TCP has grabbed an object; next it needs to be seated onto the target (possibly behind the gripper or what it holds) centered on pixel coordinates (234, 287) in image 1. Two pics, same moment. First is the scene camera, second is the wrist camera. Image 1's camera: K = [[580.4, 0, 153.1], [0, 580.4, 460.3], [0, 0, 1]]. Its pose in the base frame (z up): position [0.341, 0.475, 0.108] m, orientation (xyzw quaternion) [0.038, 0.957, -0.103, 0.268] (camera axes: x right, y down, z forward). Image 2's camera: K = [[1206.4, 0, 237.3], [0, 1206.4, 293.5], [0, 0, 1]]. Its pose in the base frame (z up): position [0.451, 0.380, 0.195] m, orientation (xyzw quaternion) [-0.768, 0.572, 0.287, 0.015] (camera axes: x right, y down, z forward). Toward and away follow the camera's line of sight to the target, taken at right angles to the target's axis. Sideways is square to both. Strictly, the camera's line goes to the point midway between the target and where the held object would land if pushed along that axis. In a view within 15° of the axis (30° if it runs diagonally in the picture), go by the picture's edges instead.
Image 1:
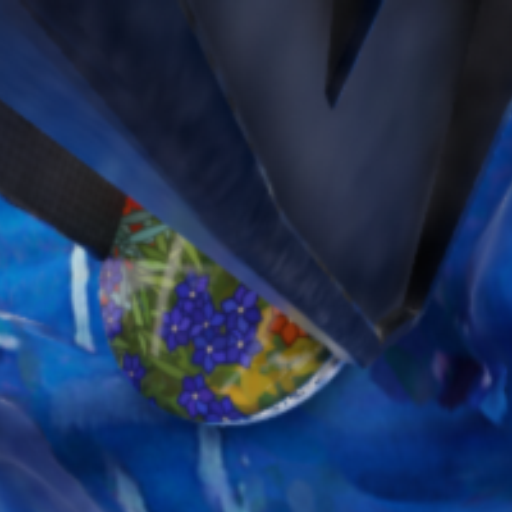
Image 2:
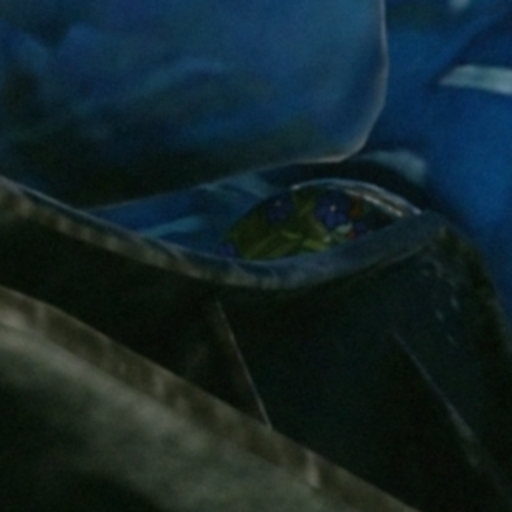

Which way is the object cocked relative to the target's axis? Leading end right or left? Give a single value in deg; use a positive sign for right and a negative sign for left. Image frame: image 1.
14
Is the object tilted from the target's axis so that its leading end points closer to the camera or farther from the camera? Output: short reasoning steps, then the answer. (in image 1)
Leading end at (219, 268)
10 mm back along its center line: (177, 251)
If it were straight, that would be at (186, 233)
The difference has a component of 4.4 px closer to the camera
At about 5.99 px/mm, that's 4.4 / 5.99 = 0.7 mm
Its back end leans asin(0.7 / 10) = 4° that way, so its leading end points farther from the camera
Answer: Farther
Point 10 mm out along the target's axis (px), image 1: (204, 256)
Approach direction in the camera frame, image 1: [0.52, 0.18, 0.83]
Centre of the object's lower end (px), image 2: (320, 331)
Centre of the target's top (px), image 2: (339, 314)
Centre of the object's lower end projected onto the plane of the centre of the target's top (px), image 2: (337, 317)
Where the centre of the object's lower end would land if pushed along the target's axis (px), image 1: (238, 288)
